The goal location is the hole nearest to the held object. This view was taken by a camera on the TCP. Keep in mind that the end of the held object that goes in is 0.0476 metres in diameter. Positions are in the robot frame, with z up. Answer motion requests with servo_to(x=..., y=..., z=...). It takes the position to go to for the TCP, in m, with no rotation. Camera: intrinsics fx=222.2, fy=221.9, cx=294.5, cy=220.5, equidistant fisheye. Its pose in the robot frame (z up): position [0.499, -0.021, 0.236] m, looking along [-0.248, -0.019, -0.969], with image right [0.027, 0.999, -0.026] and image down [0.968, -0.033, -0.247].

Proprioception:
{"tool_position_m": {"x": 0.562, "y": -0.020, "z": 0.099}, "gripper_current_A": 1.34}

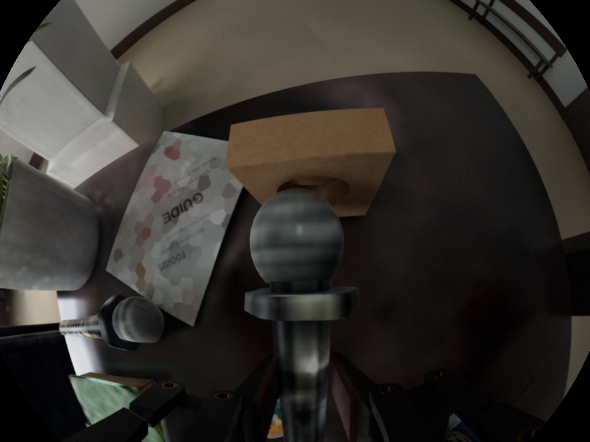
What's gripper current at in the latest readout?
1.34 A
